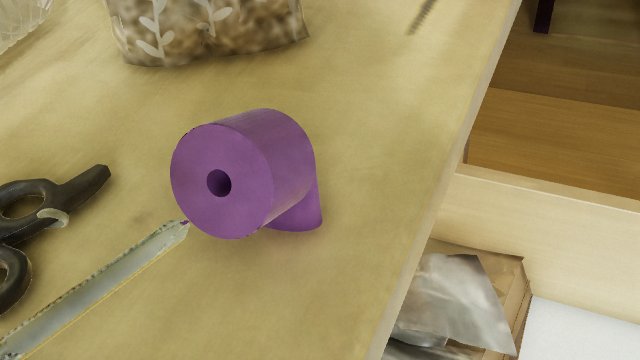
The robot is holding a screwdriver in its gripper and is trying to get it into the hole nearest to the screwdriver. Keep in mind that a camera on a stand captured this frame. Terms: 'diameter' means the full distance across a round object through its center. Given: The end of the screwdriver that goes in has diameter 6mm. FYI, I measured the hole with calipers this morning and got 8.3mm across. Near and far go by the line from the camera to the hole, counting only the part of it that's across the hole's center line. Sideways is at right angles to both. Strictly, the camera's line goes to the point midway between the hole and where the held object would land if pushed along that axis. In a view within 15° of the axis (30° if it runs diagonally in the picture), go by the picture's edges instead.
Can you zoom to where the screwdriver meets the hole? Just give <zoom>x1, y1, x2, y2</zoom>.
<zoom>90, 140, 310, 360</zoom>
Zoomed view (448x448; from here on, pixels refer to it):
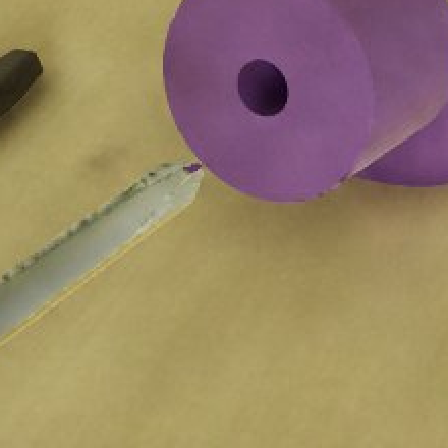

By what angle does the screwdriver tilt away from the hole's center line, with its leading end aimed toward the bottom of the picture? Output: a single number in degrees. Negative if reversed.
-6

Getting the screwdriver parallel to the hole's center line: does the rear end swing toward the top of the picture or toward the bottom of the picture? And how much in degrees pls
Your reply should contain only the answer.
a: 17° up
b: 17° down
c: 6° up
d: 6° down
c

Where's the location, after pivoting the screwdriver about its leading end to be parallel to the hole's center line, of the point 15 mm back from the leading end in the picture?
(119,210)

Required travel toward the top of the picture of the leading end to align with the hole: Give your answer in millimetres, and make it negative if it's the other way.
5.4

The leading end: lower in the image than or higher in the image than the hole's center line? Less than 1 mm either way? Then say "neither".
lower

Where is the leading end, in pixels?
(197,168)

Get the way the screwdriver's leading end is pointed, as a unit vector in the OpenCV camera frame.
[0.49, -0.43, 0.76]

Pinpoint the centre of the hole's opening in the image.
(262,88)

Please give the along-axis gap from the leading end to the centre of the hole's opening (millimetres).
19.5 mm

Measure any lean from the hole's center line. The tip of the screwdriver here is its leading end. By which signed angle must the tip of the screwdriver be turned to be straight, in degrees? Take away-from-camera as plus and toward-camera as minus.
+12°

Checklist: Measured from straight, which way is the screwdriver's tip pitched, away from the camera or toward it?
The tip is pitched 12° toward the camera.

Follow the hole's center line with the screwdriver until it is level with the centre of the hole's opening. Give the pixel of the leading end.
(279,123)

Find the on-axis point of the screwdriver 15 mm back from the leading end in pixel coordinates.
(110,230)

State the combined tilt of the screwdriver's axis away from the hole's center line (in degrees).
14°
